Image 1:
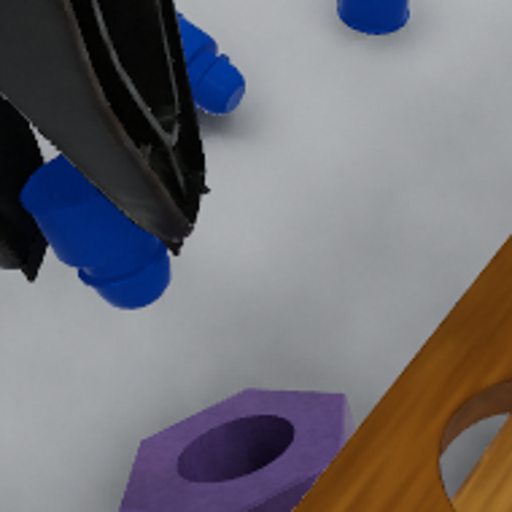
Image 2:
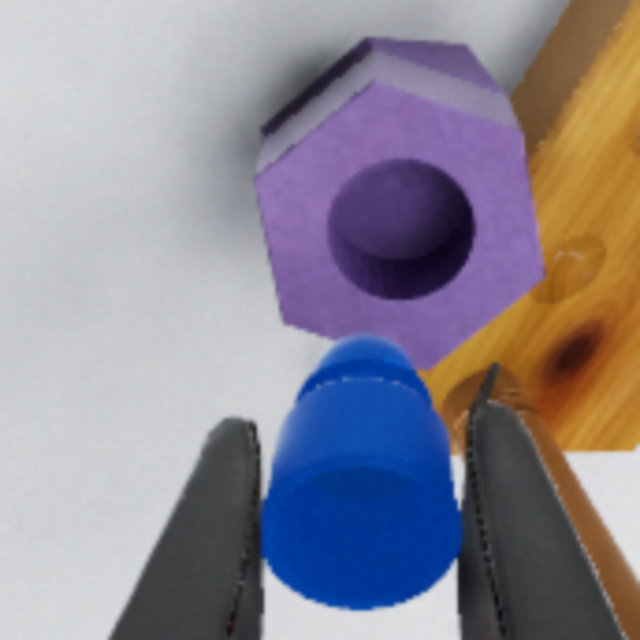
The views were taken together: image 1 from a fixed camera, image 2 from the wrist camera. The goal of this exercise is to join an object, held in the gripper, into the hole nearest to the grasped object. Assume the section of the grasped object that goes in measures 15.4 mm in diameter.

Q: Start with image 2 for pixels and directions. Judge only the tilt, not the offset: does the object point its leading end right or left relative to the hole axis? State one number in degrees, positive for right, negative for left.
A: 1
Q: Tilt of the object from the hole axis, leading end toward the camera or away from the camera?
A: toward
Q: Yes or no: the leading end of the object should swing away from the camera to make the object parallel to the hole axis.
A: yes
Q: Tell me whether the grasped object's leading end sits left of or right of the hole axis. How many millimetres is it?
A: left, 4.2 mm
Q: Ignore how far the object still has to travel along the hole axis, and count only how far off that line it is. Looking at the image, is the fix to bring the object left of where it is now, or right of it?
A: The fix is to bring it right.
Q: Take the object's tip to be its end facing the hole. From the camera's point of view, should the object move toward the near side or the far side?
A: Toward the near side.
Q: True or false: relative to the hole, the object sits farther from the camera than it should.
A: True
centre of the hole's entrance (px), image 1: [235, 447]
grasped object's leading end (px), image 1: [142, 294]
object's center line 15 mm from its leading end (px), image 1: [97, 204]
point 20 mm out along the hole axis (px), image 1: [193, 327]
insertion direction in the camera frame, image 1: [0.24, 0.88, 0.40]
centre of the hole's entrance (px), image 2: [401, 230]
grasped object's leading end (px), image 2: [364, 365]
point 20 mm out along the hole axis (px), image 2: [405, 304]
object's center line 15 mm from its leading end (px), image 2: [361, 486]
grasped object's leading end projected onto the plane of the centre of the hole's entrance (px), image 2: [366, 251]
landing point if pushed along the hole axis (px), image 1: [204, 461]
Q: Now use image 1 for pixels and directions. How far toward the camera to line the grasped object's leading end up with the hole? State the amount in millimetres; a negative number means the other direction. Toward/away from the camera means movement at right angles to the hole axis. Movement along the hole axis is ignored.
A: -0.6
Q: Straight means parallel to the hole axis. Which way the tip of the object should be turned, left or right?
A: It should be turned to the left.
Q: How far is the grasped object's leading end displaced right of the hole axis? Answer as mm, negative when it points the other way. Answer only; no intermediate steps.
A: -4.9
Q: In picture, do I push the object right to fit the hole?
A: Yes
